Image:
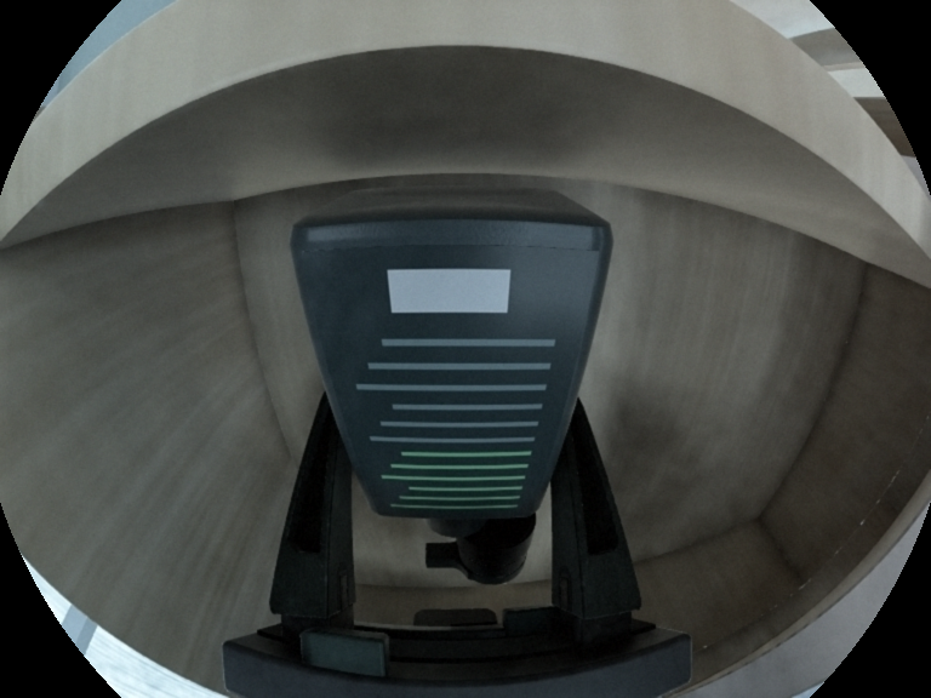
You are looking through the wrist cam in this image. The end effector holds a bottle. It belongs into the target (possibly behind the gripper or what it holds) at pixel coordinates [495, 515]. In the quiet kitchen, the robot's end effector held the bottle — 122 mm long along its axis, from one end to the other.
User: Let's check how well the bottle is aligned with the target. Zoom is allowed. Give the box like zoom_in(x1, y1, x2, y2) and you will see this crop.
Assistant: zoom_in(240, 250, 620, 630)
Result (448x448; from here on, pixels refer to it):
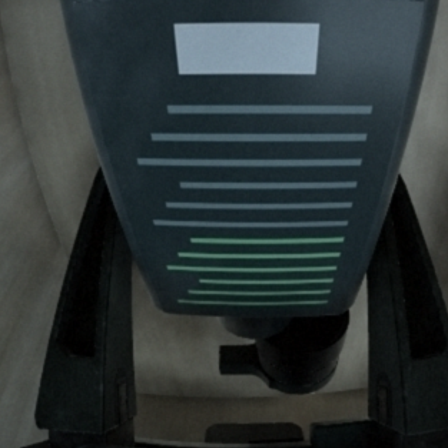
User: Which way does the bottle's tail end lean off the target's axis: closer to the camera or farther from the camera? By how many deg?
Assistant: Closer, 10.0°
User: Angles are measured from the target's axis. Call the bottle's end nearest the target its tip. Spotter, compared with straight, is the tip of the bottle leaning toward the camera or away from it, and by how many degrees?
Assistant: Away from the camera, 10.0°
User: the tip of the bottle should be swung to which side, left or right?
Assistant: right
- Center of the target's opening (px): [301, 313]
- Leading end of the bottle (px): [254, 302]
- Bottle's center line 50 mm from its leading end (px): [252, 214]
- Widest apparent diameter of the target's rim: 85 px
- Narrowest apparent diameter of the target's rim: 65 px
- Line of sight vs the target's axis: 37.2°
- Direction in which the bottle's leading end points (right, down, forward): [-0.01, 0.82, 0.57]
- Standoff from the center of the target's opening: 5 mm
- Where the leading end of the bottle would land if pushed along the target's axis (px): [255, 310]
